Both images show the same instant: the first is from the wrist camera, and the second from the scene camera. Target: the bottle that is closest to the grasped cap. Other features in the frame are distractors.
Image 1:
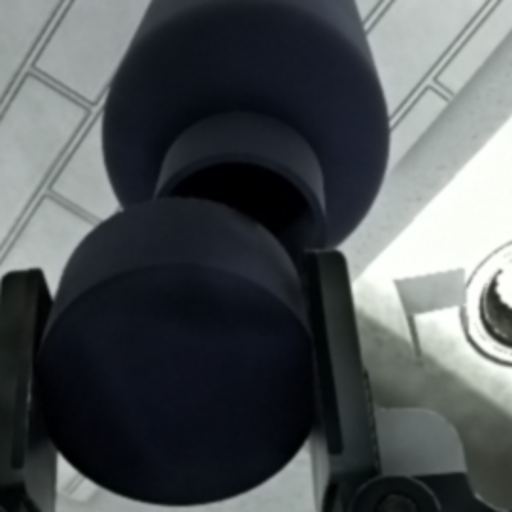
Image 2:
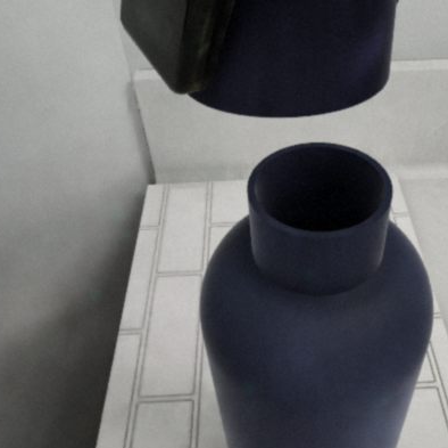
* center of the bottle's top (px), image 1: (236, 234)
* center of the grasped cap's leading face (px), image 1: (179, 311)
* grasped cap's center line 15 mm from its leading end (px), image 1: (178, 355)
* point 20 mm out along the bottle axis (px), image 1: (231, 288)
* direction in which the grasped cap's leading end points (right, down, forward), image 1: [0.06, -0.42, 0.91]
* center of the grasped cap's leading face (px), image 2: (284, 76)
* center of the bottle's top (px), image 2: (319, 185)
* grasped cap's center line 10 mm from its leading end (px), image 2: (283, 26)
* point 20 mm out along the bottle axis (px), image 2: (321, 117)
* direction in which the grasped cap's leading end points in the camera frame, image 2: [0.03, 0.81, 0.59]
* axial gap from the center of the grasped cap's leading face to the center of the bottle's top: 32.0 mm
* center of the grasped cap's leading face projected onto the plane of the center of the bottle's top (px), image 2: (286, 193)
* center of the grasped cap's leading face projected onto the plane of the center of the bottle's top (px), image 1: (196, 220)
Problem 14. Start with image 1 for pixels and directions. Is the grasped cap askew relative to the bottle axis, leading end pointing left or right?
left
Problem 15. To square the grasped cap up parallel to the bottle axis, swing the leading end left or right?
right
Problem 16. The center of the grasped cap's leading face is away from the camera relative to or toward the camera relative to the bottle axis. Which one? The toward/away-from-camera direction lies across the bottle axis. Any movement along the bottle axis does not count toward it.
toward
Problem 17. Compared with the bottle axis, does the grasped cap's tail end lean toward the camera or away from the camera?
toward
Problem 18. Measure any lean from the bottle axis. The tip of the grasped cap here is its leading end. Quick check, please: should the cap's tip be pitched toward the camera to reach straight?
Yes
